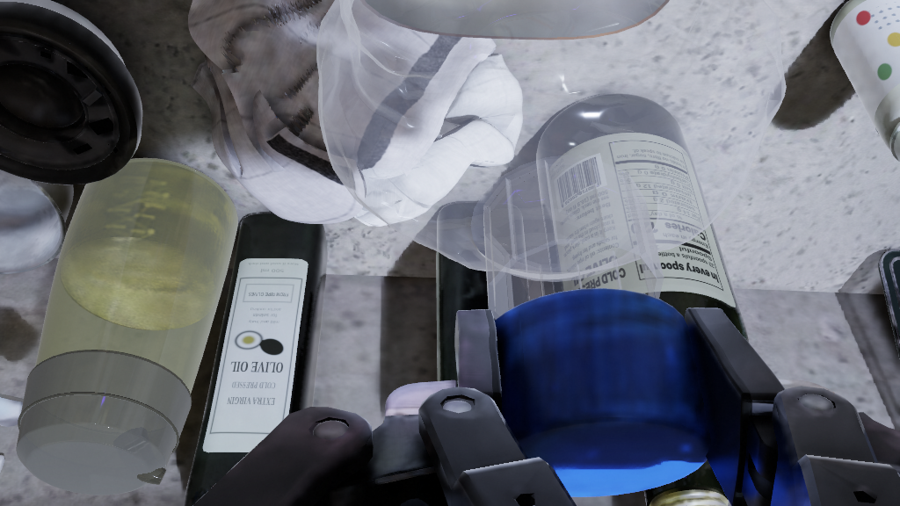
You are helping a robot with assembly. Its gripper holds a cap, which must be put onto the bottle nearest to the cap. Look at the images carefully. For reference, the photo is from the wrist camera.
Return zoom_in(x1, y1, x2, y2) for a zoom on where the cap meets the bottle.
zoom_in(450, 106, 850, 506)
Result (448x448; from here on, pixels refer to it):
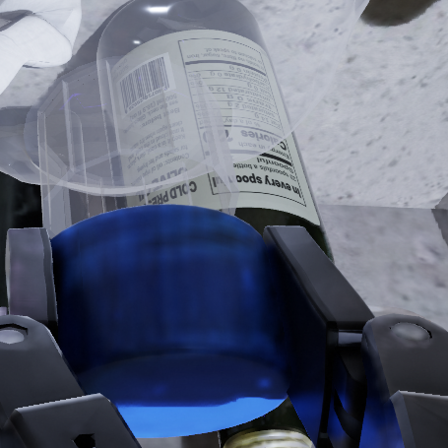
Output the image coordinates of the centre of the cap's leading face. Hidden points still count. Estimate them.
(148, 261)
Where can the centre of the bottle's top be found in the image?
(139, 212)
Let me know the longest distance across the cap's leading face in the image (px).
232
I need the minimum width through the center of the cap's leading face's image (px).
108
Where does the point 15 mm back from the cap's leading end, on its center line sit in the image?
(157, 337)
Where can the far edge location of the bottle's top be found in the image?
(147, 267)
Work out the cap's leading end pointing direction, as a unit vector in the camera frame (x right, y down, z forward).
[-0.01, -0.83, 0.56]
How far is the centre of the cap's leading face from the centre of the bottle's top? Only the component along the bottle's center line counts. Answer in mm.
7.4 mm
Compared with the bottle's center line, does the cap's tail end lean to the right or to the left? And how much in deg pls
2 degrees left
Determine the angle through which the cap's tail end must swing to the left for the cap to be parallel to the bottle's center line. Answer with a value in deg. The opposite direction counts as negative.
-2
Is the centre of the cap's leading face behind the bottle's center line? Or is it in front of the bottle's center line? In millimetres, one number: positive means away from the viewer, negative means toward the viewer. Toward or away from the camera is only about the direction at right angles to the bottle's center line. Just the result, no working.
5.4
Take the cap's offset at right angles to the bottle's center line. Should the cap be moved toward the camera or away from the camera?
toward the camera
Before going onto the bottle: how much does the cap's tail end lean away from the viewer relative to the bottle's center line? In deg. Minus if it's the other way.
7
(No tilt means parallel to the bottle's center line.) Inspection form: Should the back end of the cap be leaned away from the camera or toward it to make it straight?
The back end should be leaned 7° toward the camera.
